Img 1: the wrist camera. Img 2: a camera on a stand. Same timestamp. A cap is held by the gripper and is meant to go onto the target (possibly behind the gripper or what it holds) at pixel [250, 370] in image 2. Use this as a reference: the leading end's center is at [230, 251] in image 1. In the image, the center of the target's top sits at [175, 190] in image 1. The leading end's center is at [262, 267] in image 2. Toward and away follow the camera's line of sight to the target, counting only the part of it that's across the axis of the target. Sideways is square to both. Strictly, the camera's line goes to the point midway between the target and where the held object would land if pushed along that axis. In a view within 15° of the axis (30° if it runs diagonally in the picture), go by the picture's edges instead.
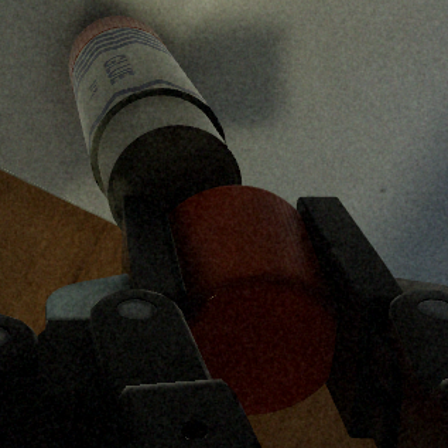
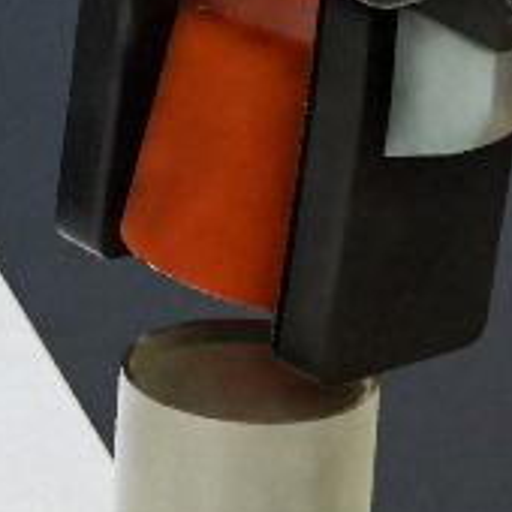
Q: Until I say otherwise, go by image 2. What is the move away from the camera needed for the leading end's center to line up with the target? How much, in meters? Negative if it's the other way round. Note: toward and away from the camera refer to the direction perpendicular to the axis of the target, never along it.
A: -0.0132
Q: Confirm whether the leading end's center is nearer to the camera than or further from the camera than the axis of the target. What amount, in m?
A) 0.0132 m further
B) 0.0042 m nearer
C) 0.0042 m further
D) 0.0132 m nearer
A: A
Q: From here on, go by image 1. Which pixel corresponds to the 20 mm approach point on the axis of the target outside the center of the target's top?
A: [196, 236]
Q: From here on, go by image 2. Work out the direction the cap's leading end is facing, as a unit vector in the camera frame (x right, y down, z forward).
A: [-0.25, 0.92, 0.31]
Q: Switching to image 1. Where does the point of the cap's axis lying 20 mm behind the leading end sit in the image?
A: [251, 331]
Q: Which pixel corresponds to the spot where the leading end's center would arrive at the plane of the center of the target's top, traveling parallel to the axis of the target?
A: [224, 241]
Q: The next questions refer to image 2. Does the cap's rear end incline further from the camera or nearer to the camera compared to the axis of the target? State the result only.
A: Further
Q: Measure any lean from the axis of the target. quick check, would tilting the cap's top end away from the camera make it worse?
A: yes
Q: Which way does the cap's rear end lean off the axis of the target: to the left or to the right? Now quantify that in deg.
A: Right, 10°
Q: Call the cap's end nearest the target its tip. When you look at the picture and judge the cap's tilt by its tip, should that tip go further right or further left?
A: The tip should go further right.
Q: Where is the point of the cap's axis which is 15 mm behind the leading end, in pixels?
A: [302, 114]
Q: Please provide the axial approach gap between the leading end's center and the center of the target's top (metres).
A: 0.0046 m
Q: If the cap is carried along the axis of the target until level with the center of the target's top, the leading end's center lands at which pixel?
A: [259, 313]
